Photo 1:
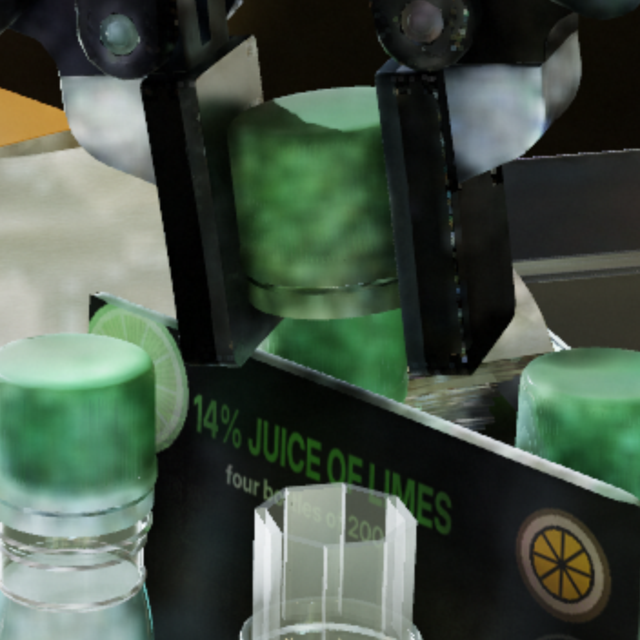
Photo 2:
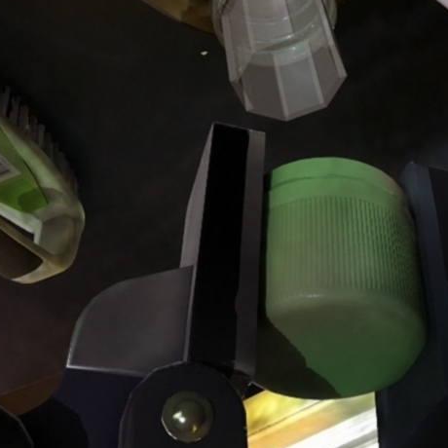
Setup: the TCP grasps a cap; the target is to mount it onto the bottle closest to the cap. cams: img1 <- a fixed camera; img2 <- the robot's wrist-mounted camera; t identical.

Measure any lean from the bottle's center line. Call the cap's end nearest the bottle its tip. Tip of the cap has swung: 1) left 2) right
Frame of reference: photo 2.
2

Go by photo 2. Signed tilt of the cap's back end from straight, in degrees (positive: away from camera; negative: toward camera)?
-2.6°
